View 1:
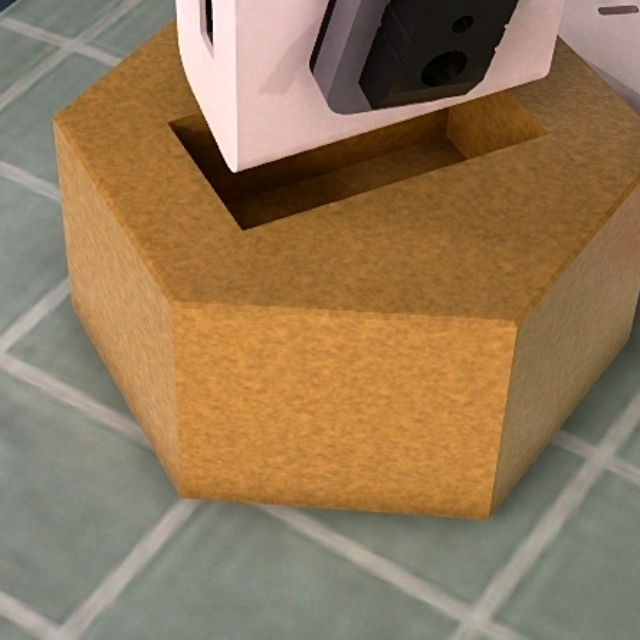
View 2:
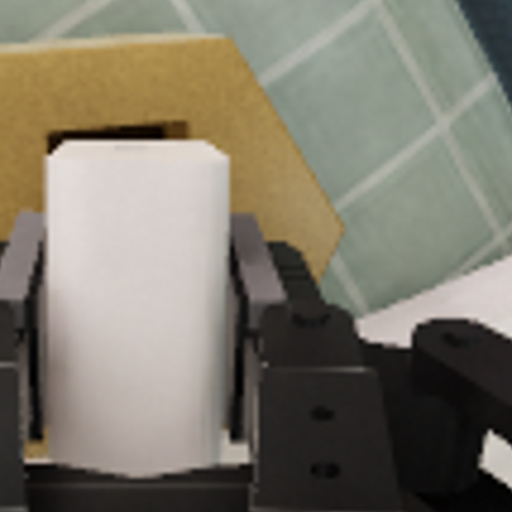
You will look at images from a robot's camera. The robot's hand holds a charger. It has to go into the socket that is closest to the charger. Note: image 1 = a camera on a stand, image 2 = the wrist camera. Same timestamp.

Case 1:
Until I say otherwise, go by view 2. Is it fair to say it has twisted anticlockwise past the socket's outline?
No
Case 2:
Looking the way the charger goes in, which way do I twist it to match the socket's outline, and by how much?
Counterclockwise, 4°
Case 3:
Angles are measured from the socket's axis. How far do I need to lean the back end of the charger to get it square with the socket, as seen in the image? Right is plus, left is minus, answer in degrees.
12°
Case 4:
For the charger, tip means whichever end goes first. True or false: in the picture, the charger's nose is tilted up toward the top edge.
False
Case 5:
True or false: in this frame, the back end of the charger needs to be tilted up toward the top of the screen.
False
